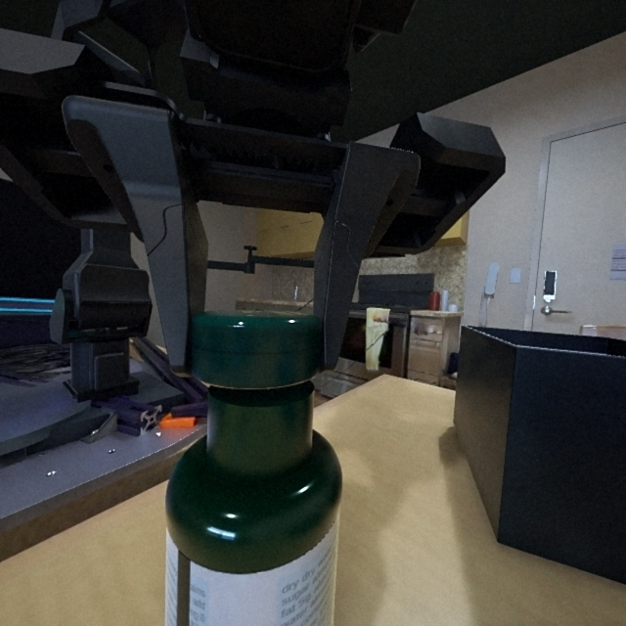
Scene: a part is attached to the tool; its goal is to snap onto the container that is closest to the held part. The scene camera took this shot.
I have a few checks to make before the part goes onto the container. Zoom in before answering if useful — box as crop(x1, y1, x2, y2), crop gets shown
crop(170, 280, 370, 480)
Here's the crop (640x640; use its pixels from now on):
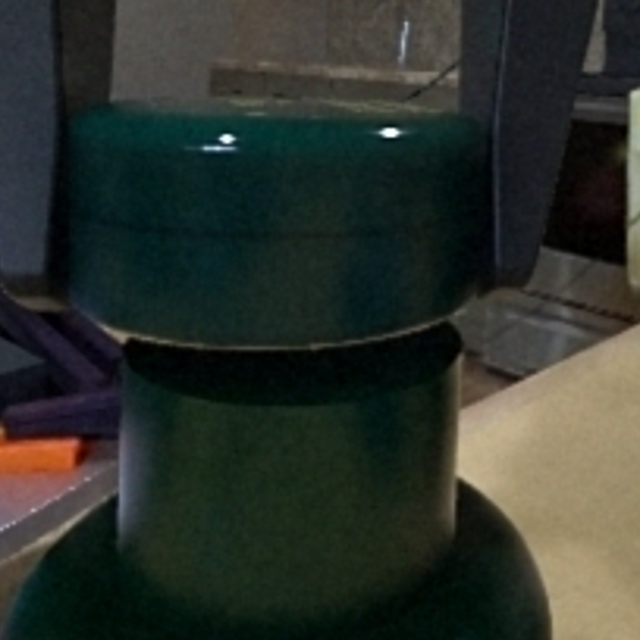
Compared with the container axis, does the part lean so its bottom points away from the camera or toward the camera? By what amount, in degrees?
Toward, 1°
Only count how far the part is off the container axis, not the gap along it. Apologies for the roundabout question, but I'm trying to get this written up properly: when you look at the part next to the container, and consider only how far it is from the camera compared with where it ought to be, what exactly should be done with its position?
Move it closer to the camera
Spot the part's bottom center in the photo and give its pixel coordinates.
[284, 283]
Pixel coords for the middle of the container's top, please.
[299, 335]
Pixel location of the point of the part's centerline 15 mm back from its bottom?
[288, 137]
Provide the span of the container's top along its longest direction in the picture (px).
339 px
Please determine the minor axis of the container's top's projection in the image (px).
118 px
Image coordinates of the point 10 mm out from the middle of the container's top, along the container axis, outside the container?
[303, 231]
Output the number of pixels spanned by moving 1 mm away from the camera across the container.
3.7
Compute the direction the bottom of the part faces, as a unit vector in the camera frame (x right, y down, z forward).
[-0.04, 1.00, 0.05]
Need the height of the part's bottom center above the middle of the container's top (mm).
3 mm
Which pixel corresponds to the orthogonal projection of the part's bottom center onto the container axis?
[301, 302]
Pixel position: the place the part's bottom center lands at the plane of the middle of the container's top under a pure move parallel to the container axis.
[283, 314]
